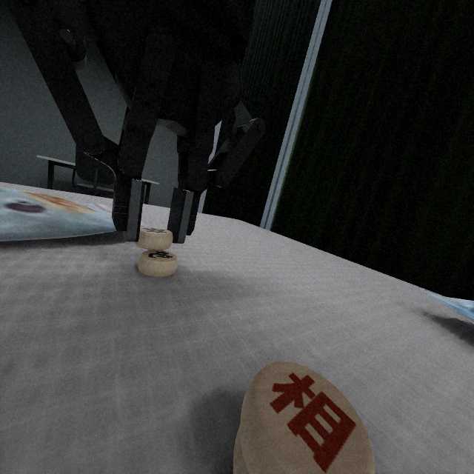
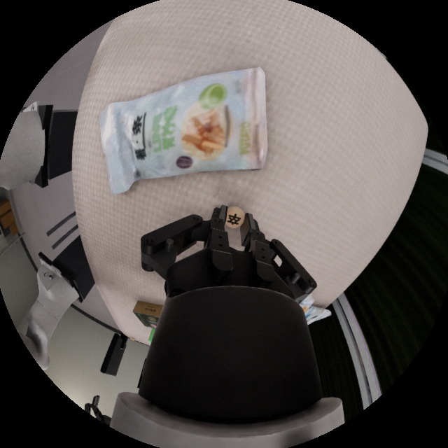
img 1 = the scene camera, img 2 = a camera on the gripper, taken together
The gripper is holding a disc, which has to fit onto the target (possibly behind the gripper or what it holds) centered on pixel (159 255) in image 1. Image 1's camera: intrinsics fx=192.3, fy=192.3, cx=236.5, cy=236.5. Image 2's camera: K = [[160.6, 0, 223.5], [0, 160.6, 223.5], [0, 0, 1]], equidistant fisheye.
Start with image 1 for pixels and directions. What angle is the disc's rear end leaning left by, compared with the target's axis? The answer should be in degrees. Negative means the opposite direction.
1

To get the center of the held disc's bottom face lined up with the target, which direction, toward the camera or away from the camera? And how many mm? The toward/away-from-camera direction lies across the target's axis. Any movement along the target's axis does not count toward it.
toward, 7.6 mm

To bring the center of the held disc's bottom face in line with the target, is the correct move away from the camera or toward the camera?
toward
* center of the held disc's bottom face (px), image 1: (153, 245)
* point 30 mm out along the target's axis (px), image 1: (166, 211)
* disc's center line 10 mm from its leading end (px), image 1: (154, 231)
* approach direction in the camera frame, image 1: [-0.23, 0.96, 0.19]
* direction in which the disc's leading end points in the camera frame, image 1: [-0.21, 0.96, 0.18]
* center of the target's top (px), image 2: (233, 220)
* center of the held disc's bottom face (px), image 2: (233, 215)
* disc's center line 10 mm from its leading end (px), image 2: (234, 218)
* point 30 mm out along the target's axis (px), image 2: (233, 233)
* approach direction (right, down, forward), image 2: [0.05, -0.49, 0.87]
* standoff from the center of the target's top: 3.9 mm
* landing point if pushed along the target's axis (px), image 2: (233, 213)
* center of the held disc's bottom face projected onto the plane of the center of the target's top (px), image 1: (152, 250)

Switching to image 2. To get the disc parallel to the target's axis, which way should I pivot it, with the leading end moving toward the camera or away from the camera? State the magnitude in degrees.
toward, 1°
